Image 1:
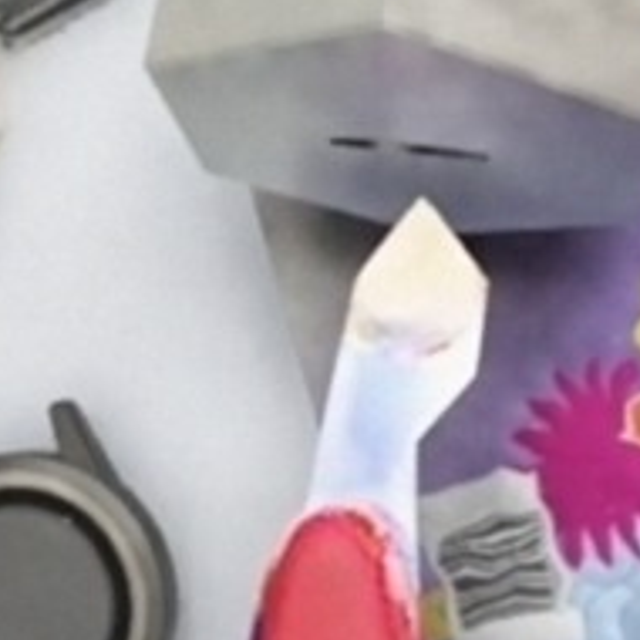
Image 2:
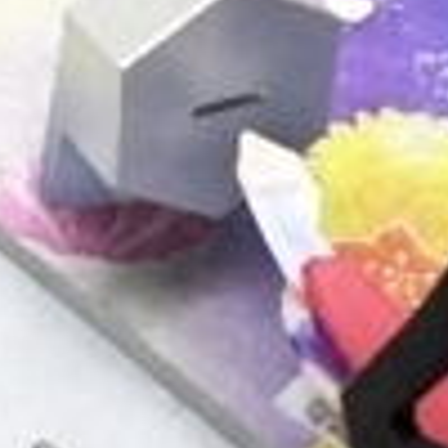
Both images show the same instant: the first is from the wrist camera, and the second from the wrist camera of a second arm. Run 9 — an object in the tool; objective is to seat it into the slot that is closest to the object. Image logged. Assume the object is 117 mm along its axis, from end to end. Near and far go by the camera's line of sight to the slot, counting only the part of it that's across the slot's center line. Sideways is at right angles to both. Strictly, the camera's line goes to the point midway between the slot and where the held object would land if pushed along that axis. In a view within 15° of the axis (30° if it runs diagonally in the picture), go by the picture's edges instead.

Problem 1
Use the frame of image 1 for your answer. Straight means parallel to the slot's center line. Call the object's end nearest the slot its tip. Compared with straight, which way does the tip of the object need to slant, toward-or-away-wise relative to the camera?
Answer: Away from the camera
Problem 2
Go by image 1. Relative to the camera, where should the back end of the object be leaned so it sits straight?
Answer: Toward the camera
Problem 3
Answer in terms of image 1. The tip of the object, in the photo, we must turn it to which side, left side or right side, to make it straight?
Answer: right
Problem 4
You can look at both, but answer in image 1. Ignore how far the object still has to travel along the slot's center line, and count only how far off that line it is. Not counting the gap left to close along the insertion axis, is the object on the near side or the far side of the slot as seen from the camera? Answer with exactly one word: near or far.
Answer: far
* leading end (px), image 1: (423, 197)
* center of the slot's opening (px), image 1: (408, 148)
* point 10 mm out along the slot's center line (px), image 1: (392, 244)
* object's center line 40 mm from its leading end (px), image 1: (398, 592)
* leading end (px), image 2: (243, 133)
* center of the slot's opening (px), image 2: (230, 103)
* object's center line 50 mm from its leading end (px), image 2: (385, 346)
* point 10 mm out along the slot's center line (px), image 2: (257, 132)
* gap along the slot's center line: 3 mm
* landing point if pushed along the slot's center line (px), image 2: (235, 124)
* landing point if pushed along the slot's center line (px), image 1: (428, 168)
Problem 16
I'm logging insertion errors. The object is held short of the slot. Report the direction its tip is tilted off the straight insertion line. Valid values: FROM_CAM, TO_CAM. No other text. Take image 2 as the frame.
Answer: TO_CAM
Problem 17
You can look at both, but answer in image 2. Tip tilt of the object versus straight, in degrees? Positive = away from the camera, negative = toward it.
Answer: -15°
